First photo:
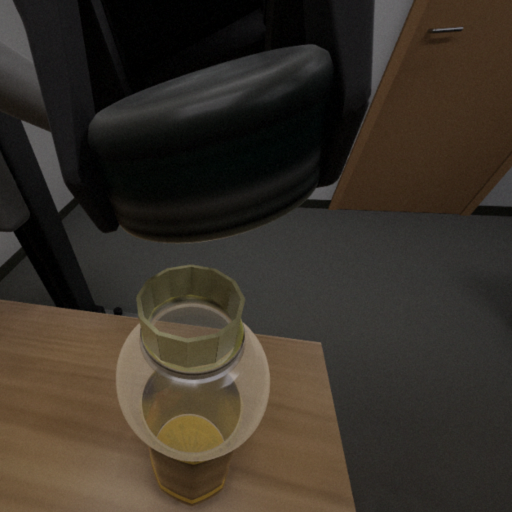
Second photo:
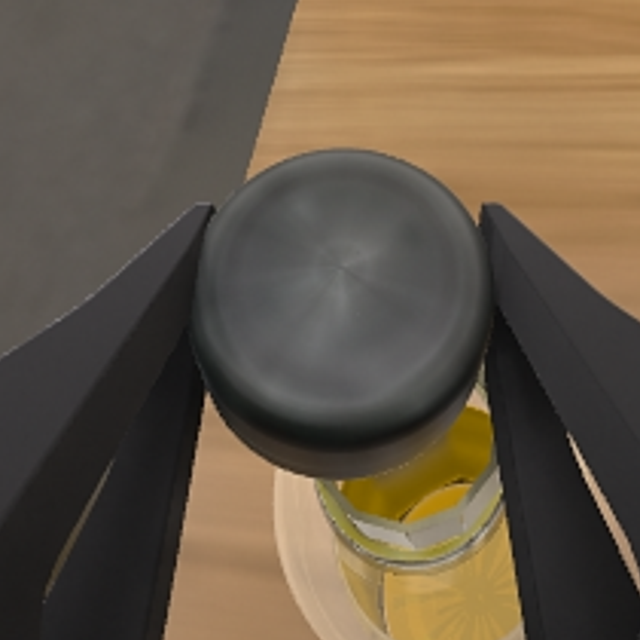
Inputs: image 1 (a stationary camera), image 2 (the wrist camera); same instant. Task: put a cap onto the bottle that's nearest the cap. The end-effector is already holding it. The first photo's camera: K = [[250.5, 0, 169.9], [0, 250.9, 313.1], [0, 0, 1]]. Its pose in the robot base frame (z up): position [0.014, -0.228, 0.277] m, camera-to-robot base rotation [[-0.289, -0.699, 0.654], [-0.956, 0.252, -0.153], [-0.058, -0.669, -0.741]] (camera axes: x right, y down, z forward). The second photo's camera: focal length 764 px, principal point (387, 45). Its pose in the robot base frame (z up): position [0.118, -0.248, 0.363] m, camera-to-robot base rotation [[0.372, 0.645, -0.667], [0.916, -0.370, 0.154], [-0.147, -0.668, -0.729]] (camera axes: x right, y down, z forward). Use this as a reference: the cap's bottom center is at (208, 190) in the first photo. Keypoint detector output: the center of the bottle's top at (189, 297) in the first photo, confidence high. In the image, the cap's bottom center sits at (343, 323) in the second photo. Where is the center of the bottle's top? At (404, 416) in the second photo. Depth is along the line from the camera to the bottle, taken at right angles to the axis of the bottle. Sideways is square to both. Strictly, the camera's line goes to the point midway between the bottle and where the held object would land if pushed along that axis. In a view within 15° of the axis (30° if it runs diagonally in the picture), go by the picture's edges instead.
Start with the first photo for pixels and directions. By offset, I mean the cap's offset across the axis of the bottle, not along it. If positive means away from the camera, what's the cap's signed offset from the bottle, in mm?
-2.6 mm
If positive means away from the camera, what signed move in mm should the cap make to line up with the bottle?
+2.6 mm
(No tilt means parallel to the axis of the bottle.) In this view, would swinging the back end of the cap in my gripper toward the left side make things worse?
Yes
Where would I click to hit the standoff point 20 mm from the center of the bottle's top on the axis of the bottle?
(189, 245)
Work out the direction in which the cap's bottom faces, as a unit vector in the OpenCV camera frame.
[0.24, 0.67, 0.70]
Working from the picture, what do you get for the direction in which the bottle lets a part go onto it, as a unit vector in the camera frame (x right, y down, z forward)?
[0.06, 0.67, 0.74]
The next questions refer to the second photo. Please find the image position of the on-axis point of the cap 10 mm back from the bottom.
(342, 294)
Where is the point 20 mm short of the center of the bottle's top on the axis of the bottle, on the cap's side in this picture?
(387, 376)
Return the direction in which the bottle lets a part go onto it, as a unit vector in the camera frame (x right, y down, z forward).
[0.15, 0.67, 0.73]
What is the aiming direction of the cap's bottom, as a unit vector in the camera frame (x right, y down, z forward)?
[-0.03, 0.67, 0.74]
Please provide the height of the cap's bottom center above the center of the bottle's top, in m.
0.0354 m
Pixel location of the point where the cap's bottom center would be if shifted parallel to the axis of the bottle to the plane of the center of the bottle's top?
(379, 402)
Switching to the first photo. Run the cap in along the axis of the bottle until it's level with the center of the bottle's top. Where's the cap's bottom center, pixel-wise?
(202, 303)
